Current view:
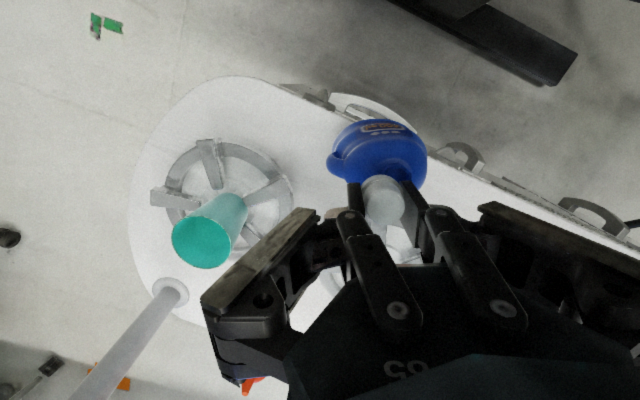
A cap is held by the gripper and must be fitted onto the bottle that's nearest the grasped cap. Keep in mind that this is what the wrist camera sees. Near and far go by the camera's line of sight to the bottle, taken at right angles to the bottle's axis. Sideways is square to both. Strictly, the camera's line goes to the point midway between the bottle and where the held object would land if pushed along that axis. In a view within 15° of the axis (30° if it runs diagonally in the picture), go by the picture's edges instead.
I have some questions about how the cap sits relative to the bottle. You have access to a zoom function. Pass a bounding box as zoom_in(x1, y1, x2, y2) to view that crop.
zoom_in(330, 130, 460, 260)
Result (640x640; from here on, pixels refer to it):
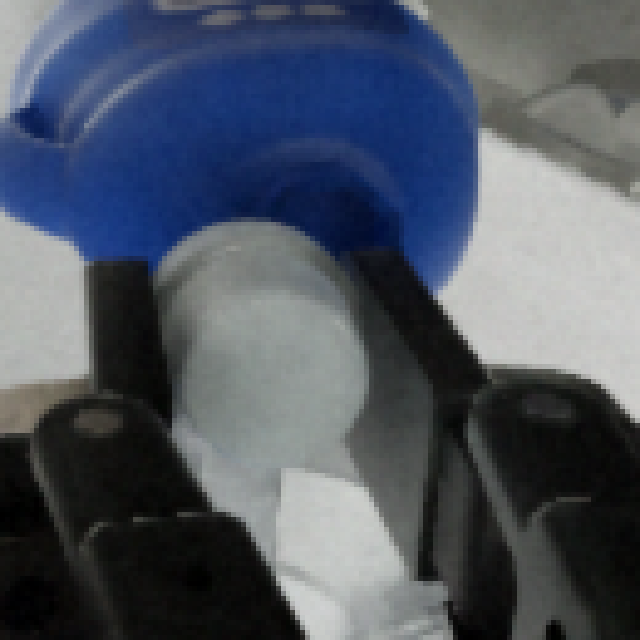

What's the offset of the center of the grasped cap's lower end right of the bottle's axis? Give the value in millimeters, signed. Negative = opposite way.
-12.0

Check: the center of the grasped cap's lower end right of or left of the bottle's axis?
Left

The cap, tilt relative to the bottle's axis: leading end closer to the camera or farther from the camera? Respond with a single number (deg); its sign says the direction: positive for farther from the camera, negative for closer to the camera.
+6
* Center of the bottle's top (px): (324, 254)
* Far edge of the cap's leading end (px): (289, 414)
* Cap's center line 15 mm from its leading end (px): (261, 359)
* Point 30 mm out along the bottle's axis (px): (379, 344)
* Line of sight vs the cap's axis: 16 degrees
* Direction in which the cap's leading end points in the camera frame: [0.06, -0.26, 0.96]
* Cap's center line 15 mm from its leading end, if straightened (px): (262, 372)
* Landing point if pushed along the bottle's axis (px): (233, 298)
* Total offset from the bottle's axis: 12.0 mm
